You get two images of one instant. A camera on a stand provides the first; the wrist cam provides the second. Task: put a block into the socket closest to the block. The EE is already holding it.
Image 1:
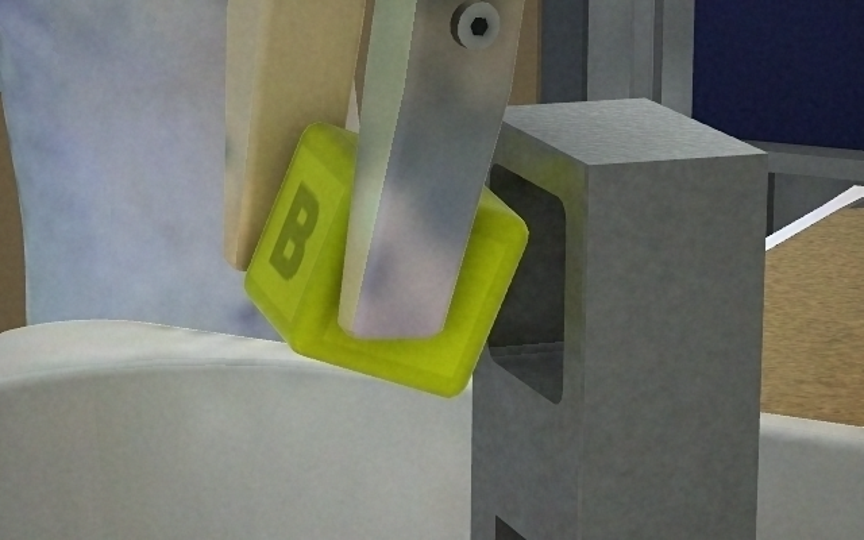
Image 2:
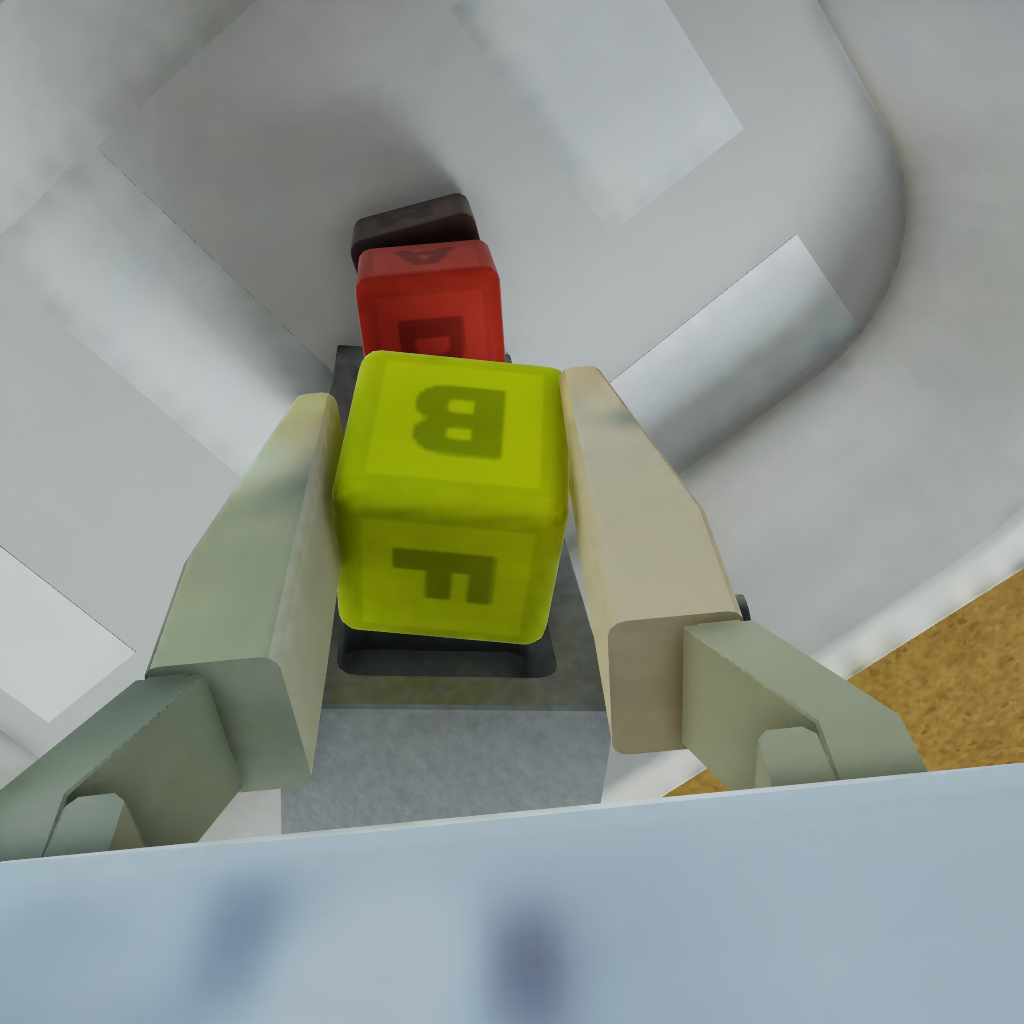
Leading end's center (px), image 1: (469, 285)
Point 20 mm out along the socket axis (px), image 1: (418, 290)
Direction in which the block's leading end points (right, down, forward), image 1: [0.87, 0.27, 0.42]
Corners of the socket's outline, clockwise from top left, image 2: (345, 561), (534, 566), (560, 678), (335, 675)
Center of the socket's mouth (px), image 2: (444, 615)
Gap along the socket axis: 0.011 m
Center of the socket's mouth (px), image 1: (525, 282)
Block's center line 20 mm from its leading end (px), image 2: (454, 486)
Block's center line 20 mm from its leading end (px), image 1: (369, 254)
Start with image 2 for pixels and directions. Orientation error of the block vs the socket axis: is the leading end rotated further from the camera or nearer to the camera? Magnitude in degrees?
Further, 21°
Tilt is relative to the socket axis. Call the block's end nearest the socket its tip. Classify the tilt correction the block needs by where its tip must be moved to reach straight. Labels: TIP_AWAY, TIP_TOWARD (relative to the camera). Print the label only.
TIP_TOWARD
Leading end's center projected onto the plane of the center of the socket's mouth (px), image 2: (445, 615)
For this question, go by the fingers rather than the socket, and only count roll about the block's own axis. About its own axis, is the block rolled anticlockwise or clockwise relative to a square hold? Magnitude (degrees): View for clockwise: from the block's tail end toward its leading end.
Clockwise, 6°
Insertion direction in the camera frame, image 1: [0.94, -0.07, 0.33]
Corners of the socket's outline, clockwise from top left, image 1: (489, 159), (566, 201), (562, 410), (487, 357)
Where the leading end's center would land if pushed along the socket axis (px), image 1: (525, 281)
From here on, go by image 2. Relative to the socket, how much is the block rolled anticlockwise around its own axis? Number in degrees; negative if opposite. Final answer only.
-6
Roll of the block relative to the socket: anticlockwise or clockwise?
Clockwise
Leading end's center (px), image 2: (448, 565)
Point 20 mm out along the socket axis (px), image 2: (451, 517)
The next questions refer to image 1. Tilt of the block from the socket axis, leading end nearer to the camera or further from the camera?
Further
